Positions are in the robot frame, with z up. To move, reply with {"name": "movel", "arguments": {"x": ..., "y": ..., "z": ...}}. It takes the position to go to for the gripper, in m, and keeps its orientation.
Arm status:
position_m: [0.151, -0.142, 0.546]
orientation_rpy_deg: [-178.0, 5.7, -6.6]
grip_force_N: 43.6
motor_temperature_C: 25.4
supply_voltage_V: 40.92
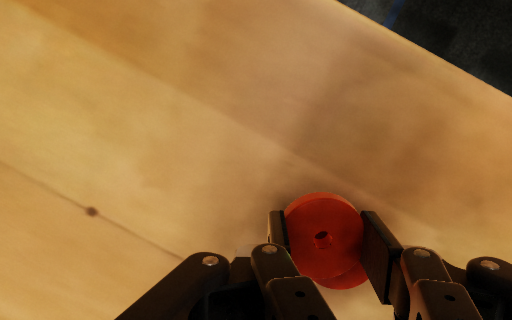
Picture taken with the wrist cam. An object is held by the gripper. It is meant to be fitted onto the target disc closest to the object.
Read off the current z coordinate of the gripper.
0.546 m
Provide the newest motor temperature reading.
25.4 C
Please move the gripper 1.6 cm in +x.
{"name": "movel", "arguments": {"x": 0.167, "y": -0.142, "z": 0.546}}
